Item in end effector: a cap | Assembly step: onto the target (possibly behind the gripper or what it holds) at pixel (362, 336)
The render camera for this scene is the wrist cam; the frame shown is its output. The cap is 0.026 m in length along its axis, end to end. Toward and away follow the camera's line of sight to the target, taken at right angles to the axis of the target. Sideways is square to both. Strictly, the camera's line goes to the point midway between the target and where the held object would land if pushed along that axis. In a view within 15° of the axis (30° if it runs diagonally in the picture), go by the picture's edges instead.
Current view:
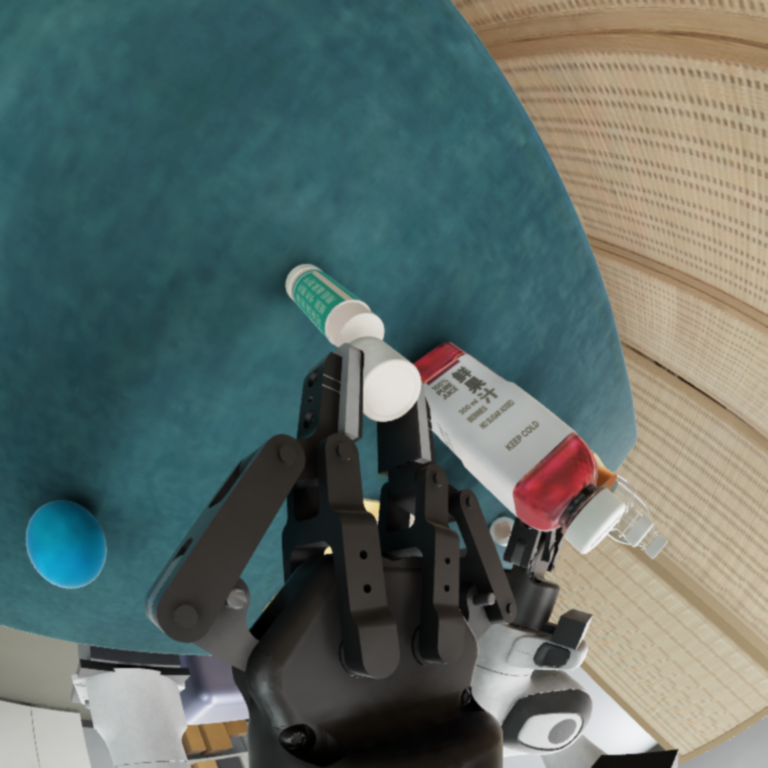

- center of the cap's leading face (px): (364, 364)
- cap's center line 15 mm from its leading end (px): (379, 379)
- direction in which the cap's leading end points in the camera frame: [-0.42, -0.42, 0.81]
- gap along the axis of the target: 12.4 mm
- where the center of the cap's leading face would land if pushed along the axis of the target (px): (352, 351)
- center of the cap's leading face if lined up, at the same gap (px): (375, 348)
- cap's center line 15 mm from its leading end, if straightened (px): (381, 382)

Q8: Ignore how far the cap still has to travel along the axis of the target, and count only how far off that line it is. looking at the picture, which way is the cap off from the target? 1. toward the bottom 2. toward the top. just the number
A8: 1

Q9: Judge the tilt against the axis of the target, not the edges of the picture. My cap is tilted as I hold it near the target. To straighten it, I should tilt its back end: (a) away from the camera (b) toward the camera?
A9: a

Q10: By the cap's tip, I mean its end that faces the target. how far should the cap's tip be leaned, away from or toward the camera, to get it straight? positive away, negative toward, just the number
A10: -7°
